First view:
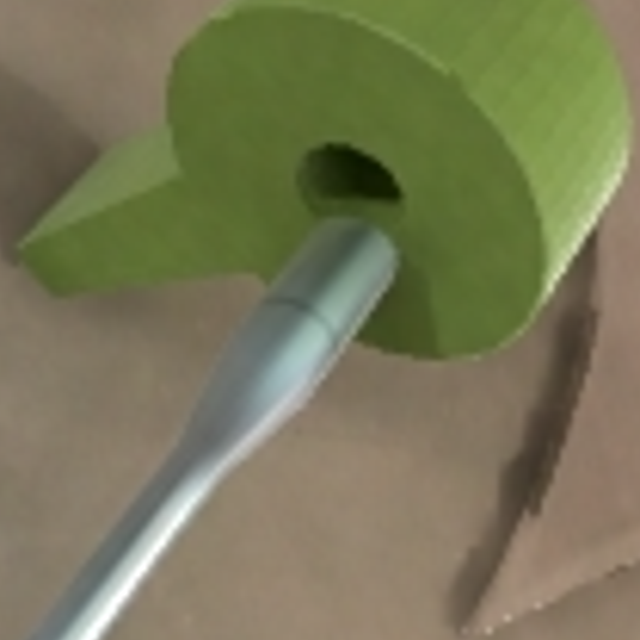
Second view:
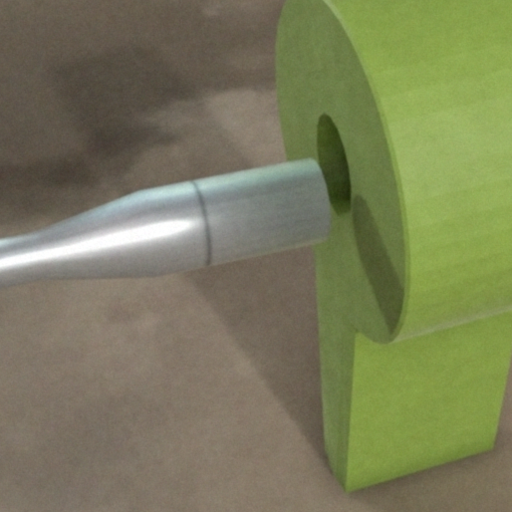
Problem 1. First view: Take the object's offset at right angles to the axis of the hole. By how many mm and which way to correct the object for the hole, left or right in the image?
6 mm left
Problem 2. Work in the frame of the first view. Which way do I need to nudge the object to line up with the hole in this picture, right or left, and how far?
Left, 6 mm
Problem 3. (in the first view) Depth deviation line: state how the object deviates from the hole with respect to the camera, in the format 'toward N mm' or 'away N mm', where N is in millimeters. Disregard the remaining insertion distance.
away 4 mm
